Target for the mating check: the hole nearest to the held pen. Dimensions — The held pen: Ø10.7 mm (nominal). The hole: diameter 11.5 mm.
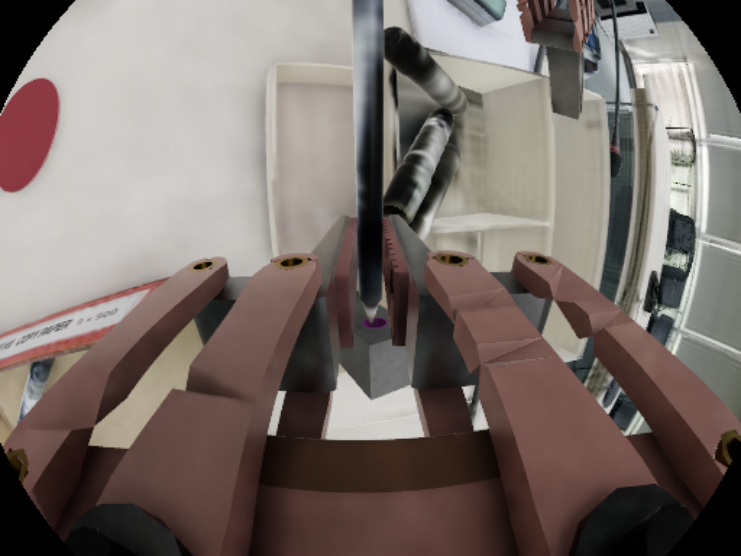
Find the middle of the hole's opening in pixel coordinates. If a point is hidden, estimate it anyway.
[374, 322]

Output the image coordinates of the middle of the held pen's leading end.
[371, 322]

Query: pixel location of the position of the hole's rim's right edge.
[386, 322]

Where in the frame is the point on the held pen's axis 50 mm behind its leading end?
[370, 236]

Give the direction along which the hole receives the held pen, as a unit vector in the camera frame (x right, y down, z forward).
[0.02, 0.96, 0.29]

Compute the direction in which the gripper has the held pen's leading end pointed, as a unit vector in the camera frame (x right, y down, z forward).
[0.01, 0.78, 0.63]

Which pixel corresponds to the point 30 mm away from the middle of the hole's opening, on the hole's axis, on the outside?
[373, 265]

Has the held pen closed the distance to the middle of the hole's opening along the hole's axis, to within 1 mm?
Yes

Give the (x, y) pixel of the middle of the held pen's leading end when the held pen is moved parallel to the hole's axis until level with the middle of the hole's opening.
[371, 323]

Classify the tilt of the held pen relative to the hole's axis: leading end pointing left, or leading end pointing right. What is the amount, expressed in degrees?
Left, 1°

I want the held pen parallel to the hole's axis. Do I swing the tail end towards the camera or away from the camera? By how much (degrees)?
Away, 22°

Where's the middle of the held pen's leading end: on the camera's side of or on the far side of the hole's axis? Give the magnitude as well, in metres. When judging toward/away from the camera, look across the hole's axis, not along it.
Camera's side, 0.001 m

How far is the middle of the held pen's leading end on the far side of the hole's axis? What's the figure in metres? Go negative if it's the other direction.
-0.001
